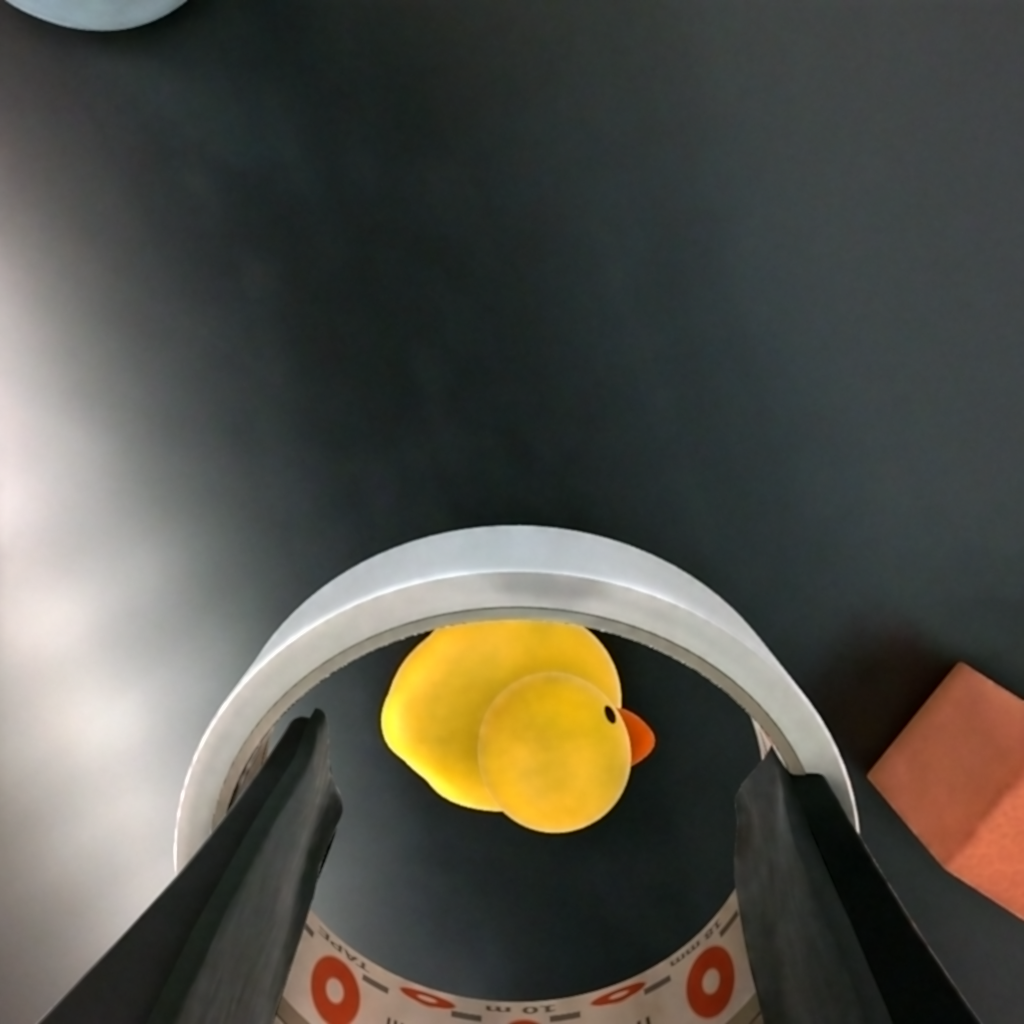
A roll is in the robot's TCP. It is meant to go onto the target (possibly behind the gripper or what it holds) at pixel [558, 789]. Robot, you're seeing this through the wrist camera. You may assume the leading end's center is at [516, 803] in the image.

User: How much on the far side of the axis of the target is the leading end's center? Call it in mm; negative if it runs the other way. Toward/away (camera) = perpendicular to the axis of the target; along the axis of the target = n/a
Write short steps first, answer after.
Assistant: Leading end at [516, 803], target at [558, 789]
Gap along the axis ≈ 10.6 mm
Pushed straight on, it lands at [515, 766]
Its miss has a component of 26.6 px towards the camera
Scale that way ≈ 5.44 px/mm
Offset = 26.6 / 5.44 = 4.9 mm
Answer: -4.9
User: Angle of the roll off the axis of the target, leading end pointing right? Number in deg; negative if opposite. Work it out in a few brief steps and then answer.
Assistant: Leading end at [516, 803]
10 mm back along its center line: [517, 849]
If it were straight, that would be at [517, 844]
The difference has a component of 0.9 px left
At about 7.13 px/mm, that's 0.9 / 7.13 = 0.1 mm
Its rear end leans asin(0.1 / 10) = 1° that way, so its leading end points right
Answer: +1
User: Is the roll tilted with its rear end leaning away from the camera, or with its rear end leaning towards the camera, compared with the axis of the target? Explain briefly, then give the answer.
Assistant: Leading end at [516, 803]
10 mm back along its center line: [517, 849]
If it were straight, that would be at [517, 844]
The difference has a component of 5.7 px away from the camera
At about 6.43 px/mm, that's 5.7 / 6.43 = 0.9 mm
Its rear end leans asin(0.9 / 10) = 5° that way, so its leading end points towards the camera
Answer: Away
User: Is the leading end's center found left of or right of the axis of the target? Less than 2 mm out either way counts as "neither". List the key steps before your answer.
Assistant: Leading end at [516, 803], target at [558, 789]
Gap along the axis ≈ 10.6 mm
Pushed straight on, it lands at [515, 766]
Its miss has a component of 41.0 px left
Scale that way ≈ 5.92 px/mm
Offset = 41.0 / 5.92 = 6.9 mm
Answer: Left
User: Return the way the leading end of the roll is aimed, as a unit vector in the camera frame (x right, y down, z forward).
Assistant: [-0.01, -0.26, 0.96]
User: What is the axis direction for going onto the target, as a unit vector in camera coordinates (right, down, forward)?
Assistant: [-0.01, -0.18, 0.98]
